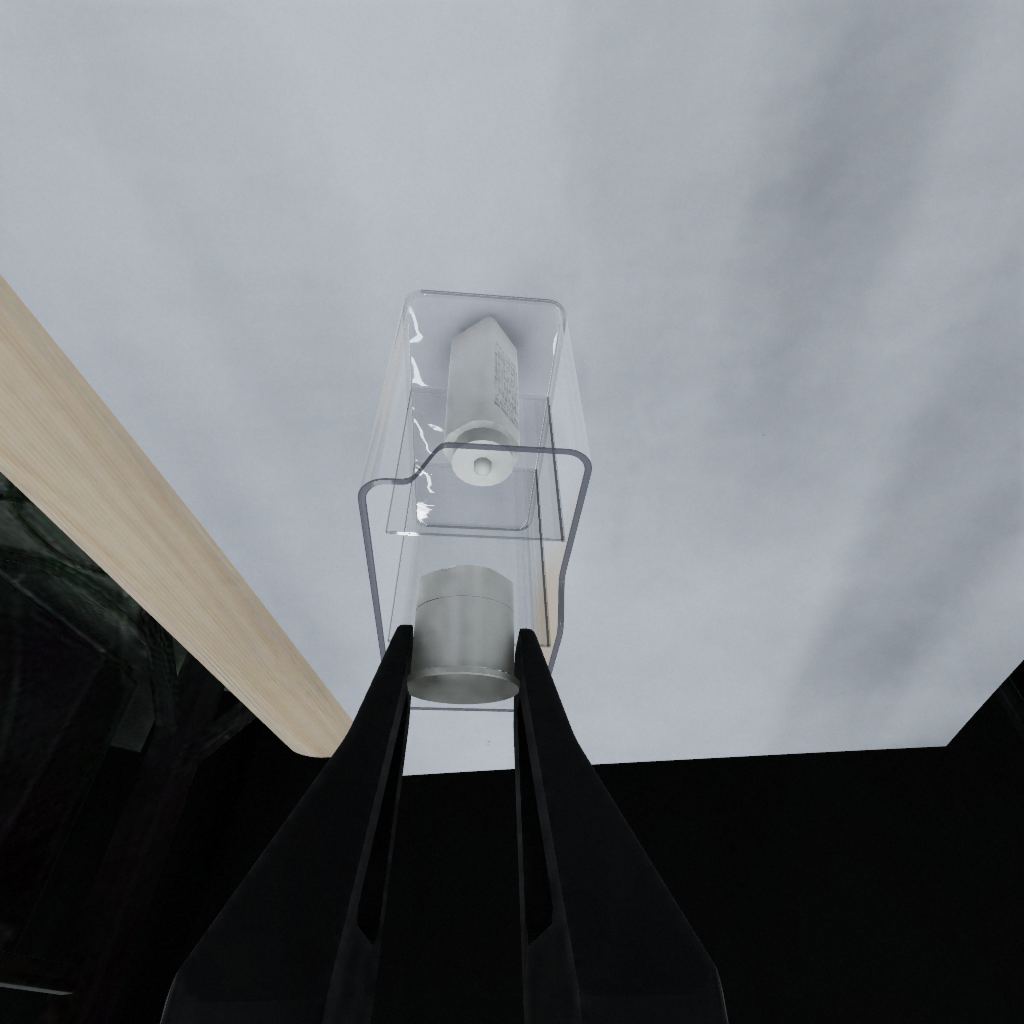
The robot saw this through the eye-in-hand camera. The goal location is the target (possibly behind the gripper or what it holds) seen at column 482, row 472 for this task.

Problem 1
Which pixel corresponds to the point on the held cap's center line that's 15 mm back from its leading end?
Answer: (464, 643)
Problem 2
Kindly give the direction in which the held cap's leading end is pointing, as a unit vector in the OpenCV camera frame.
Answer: [0.00, -0.85, 0.52]
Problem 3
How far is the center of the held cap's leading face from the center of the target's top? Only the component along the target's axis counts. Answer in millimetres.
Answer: 42.3 mm
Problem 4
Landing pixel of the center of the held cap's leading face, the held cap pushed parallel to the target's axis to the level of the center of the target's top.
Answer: (471, 472)
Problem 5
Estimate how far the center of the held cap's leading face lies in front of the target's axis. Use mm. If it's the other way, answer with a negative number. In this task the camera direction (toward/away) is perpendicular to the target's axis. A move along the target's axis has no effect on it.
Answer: 0.1
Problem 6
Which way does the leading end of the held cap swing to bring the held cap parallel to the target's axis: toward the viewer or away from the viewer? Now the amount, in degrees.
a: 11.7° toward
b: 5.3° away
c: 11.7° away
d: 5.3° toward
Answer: c
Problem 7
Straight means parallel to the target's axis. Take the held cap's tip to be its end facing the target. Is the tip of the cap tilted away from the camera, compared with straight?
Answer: No
